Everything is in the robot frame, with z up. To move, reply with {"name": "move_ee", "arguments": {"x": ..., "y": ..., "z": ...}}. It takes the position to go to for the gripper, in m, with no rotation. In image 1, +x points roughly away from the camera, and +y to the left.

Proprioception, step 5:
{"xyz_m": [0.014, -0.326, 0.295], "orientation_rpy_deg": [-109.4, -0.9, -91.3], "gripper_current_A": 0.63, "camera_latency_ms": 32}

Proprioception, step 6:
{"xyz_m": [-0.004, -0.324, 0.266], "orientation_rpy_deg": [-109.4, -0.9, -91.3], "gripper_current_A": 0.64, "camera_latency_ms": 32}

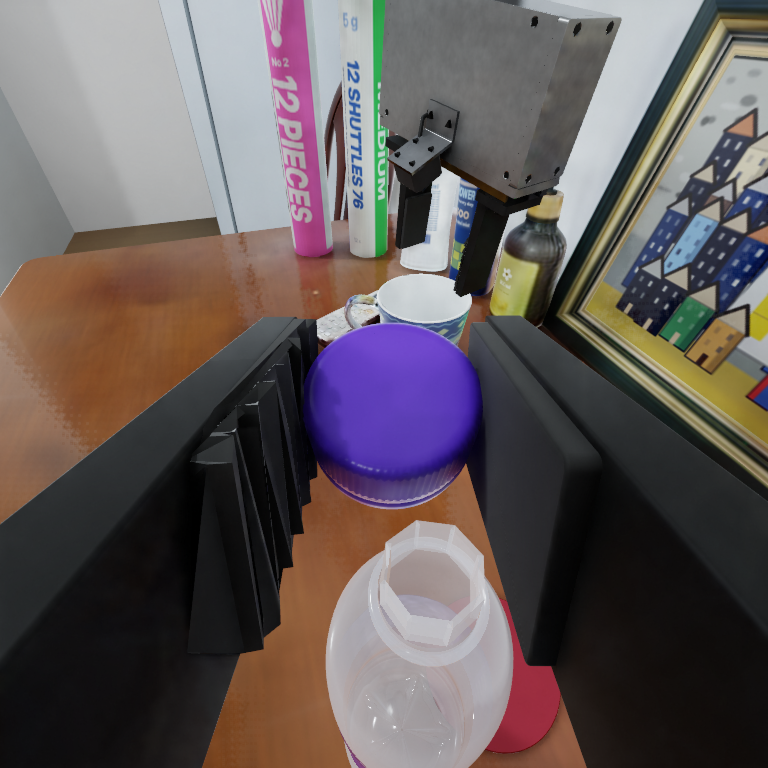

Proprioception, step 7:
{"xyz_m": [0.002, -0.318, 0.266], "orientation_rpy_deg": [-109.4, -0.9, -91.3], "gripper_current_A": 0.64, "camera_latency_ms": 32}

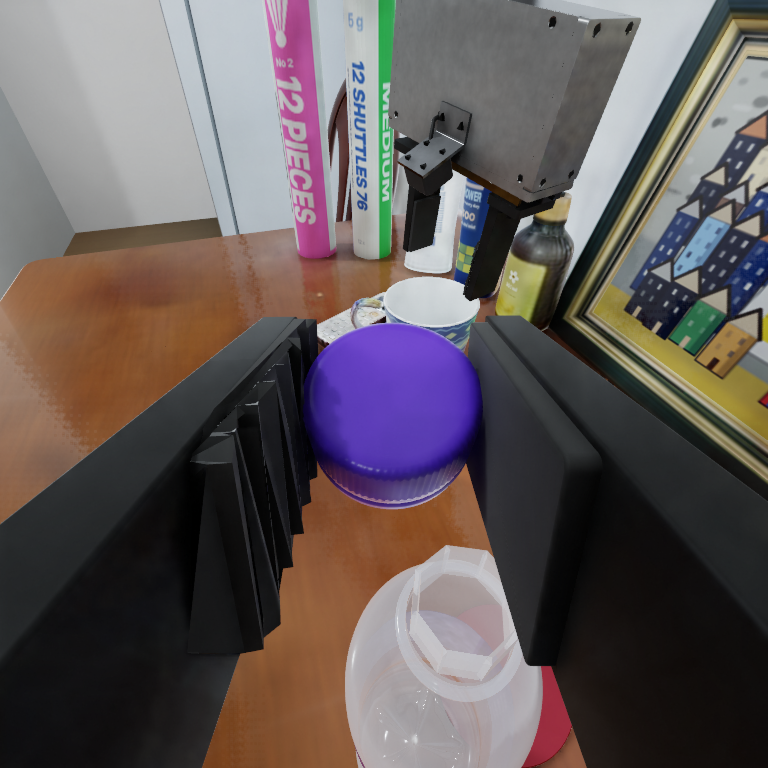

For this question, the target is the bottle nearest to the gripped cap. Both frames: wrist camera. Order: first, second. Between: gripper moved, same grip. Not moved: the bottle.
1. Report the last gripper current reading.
0.64 A
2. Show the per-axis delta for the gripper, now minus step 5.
[-0.012, 0.008, -0.029]
